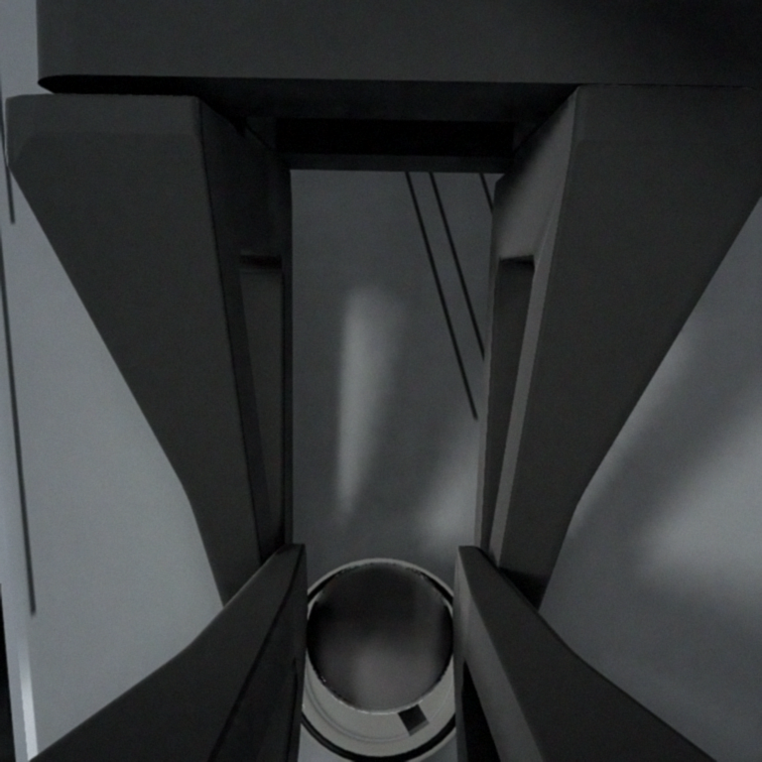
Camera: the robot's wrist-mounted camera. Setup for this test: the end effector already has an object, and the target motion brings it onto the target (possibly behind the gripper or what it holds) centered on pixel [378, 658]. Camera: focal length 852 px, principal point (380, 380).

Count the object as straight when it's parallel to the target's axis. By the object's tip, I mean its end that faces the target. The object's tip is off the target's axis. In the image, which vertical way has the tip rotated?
Down
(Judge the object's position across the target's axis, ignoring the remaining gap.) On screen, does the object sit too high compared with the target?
Yes
